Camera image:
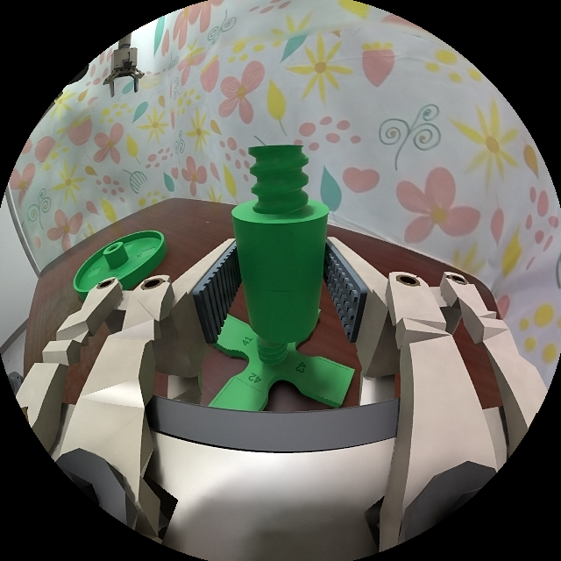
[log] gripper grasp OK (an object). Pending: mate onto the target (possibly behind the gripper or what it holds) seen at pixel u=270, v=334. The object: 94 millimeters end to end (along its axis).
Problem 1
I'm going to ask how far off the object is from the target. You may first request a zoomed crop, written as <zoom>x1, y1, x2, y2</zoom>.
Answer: <zoom>230, 190, 420, 380</zoom>
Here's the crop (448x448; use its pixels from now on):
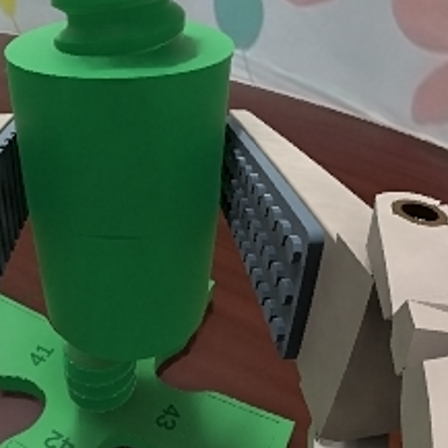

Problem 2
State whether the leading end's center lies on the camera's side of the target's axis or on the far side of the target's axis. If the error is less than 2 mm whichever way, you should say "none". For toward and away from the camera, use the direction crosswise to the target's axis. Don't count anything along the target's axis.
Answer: camera's side

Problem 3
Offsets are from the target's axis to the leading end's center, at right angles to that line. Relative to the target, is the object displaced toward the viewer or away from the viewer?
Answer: Toward the viewer

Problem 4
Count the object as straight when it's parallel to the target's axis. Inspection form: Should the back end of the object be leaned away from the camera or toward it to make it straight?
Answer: The back end should be leaned 2° toward the camera.

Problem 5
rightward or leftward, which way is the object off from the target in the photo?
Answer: rightward

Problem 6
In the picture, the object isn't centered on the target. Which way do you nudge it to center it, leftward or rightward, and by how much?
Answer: Leftward, 8.9 mm
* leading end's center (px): x=126, y=296
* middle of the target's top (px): x=96, y=340
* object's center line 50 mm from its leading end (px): x=121, y=121
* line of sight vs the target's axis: 36 degrees
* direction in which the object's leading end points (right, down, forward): [0.03, 0.80, 0.60]
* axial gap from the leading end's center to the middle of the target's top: 22.9 mm
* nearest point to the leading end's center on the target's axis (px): x=92, y=289
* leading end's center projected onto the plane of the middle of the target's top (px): x=126, y=346
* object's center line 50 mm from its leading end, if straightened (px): x=125, y=124
